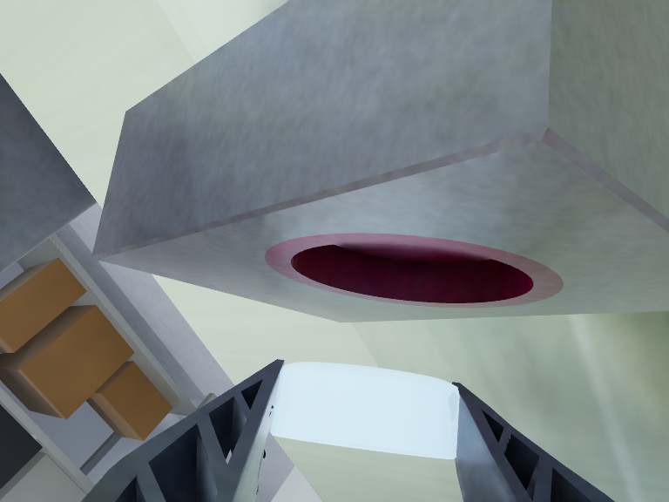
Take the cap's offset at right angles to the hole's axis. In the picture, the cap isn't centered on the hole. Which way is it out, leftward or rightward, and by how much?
Leftward, 5 mm
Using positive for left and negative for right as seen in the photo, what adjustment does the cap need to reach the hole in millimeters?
-5 mm
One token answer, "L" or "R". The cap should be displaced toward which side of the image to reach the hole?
R
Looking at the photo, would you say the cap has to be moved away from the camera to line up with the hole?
No
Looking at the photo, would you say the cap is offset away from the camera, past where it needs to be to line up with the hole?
Yes
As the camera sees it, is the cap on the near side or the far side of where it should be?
the far side
